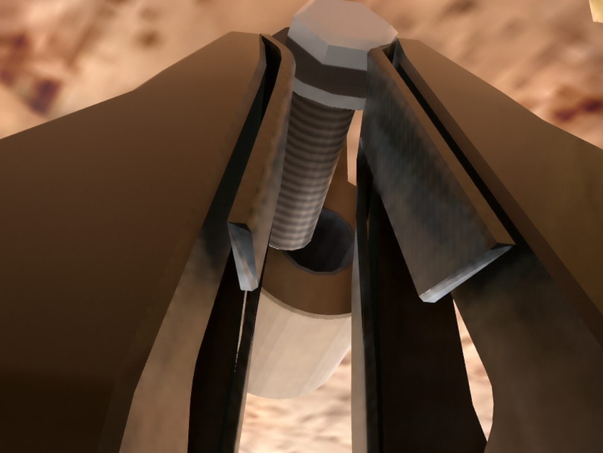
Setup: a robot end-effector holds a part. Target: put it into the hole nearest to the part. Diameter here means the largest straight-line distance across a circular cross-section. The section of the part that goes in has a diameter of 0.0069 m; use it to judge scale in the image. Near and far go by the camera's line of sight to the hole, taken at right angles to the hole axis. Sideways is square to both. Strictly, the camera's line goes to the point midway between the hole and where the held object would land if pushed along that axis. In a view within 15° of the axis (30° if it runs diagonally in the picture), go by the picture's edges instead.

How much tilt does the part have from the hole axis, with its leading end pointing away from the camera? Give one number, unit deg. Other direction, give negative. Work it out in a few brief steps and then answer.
Leading end at (279, 233)
20 mm back along its center line: (329, 76)
If it were straight, that would be at (331, 120)
The difference has a component of 47.2 px away from the camera
At about 7.72 px/mm, that's 47.2 / 7.72 = 6.1 mm
Its back end leans asin(6.1 / 20) = 18° that way, so its leading end points towards the camera
=> -18

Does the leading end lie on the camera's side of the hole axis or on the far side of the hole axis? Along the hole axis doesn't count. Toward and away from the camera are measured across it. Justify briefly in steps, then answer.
Leading end at (279, 233), hole at (317, 239)
Gap along the axis ≈ 2.9 mm
Pushed straight in, it lands at (272, 247)
Its miss has a component of 26.9 px towards the camera
Scale that way ≈ 7.43 px/mm
Offset = 26.9 / 7.43 = 3.6 mm
=> Camera's side
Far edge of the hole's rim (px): (330, 212)
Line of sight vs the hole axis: 36 degrees
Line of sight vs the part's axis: 53 degrees
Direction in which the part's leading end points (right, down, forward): [-0.24, 0.81, 0.53]
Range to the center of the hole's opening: 12.1 cm
